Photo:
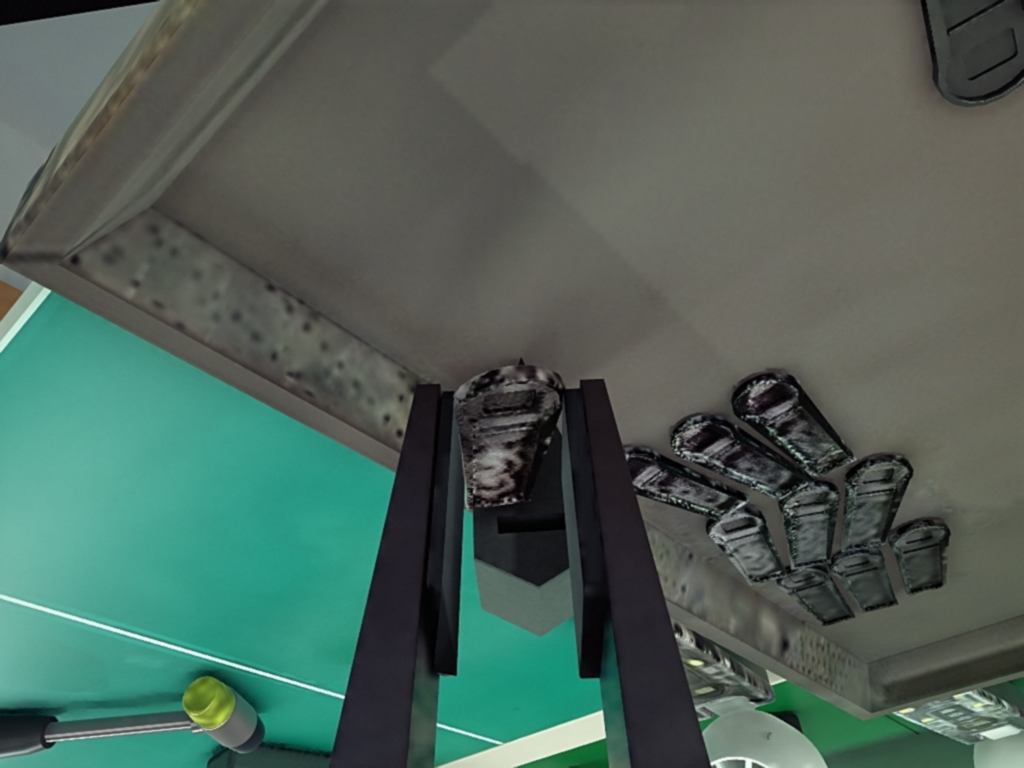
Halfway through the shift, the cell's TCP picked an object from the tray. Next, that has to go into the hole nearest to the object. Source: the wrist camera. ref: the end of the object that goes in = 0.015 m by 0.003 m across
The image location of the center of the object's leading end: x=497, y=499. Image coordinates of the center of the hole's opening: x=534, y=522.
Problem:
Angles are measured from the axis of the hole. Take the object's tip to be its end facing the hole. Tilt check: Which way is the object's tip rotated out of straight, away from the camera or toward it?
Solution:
The tip is rotated 12° away from the camera.
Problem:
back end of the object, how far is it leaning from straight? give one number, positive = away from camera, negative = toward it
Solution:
-12°
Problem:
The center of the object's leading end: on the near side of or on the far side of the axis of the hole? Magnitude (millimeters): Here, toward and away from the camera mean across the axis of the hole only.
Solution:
far side, 5.3 mm
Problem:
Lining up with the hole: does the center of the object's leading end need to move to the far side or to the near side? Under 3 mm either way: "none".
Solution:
near side
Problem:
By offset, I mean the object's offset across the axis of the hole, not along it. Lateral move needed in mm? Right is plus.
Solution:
7.7 mm
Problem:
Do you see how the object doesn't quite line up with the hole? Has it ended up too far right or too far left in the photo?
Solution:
It's ended up too far left.
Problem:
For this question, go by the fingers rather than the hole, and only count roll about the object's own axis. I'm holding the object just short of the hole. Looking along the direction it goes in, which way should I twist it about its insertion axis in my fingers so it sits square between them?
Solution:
Clockwise
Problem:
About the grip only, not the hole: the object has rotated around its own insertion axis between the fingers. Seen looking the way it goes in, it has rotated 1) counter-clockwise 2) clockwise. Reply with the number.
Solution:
1
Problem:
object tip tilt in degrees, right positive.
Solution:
-5
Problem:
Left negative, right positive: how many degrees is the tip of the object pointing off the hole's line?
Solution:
-5°
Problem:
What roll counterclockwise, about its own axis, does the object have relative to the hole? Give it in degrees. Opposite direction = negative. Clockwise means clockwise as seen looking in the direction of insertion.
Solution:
8
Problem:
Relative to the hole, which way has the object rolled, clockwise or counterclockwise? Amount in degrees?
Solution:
counterclockwise, 8 deg
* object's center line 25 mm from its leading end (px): x=503, y=453
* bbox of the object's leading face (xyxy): [464, 488, 530, 511]
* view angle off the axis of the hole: 31 deg
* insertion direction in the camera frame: [0.04, 0.67, 0.74]
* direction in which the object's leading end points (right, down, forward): [-0.06, 0.50, 0.87]
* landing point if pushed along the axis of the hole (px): x=498, y=505
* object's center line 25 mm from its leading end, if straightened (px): x=490, y=430
